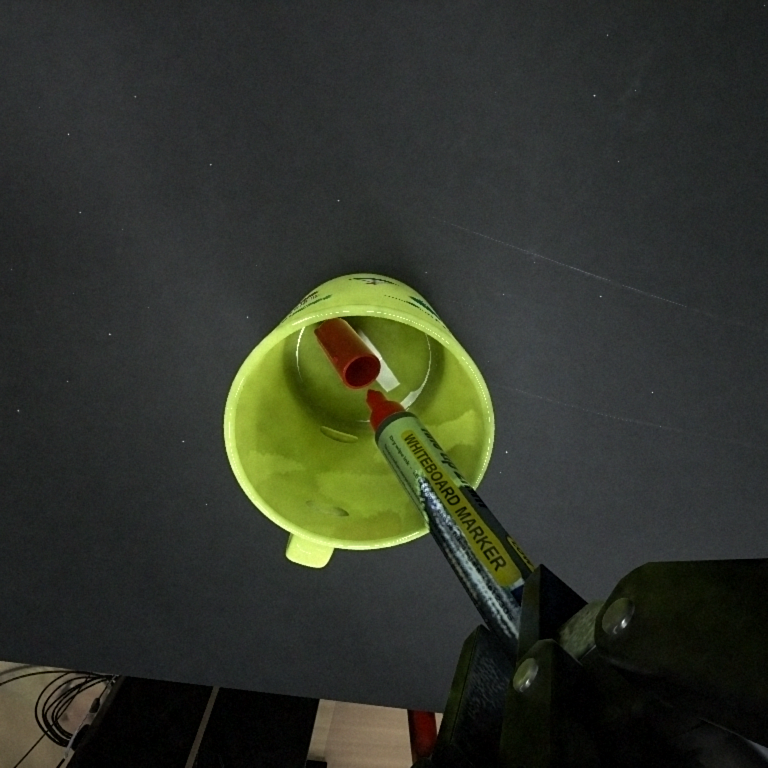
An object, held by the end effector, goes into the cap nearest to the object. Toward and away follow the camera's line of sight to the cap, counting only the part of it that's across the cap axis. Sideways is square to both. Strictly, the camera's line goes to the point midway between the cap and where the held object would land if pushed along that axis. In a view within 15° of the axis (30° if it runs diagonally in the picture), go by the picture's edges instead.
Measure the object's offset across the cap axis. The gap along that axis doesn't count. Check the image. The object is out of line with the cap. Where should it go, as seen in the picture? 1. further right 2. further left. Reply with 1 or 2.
1
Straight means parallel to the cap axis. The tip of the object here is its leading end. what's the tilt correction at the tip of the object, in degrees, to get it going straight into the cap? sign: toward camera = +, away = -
+4°
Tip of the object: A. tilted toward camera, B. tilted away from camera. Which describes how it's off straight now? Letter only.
B
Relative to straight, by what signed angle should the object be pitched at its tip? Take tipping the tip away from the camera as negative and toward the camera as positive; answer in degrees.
+4°
